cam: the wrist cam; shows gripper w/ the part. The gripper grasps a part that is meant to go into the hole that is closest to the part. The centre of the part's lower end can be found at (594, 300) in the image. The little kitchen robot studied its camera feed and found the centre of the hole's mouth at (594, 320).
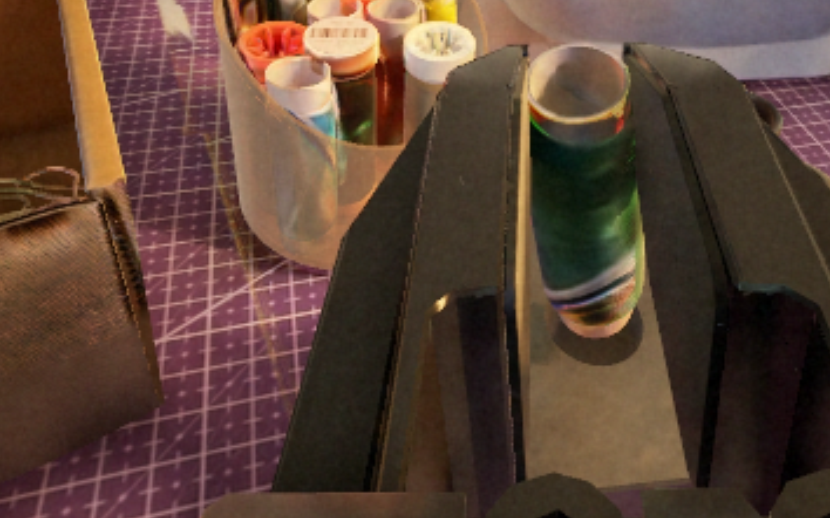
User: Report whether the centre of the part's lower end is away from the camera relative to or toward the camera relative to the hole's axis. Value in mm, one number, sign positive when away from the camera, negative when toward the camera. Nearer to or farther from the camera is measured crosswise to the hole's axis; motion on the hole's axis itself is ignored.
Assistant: -4
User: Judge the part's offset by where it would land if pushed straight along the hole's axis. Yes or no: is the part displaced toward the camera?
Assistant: Yes
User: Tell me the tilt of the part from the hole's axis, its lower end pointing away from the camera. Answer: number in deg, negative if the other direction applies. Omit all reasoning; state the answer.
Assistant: 14
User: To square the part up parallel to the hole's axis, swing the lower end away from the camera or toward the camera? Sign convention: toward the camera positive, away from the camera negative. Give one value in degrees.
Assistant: 14
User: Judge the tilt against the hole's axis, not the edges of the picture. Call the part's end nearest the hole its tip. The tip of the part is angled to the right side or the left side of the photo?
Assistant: It is angled to the right side.
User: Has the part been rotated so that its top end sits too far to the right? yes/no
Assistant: no
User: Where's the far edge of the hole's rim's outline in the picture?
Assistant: (602, 281)
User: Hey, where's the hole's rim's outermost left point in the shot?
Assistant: (546, 306)
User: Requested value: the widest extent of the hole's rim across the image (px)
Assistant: 102 px
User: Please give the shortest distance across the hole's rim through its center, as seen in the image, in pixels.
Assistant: 83 px
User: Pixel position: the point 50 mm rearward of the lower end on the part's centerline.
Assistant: (579, 111)
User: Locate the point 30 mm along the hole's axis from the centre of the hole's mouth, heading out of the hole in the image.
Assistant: (620, 201)
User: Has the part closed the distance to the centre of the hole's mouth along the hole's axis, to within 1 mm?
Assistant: no
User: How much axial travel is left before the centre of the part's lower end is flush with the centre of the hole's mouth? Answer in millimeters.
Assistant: 10 mm
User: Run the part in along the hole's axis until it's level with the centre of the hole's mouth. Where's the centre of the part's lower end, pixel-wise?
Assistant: (586, 339)
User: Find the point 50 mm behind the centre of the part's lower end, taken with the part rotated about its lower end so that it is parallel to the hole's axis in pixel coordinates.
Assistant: (645, 63)
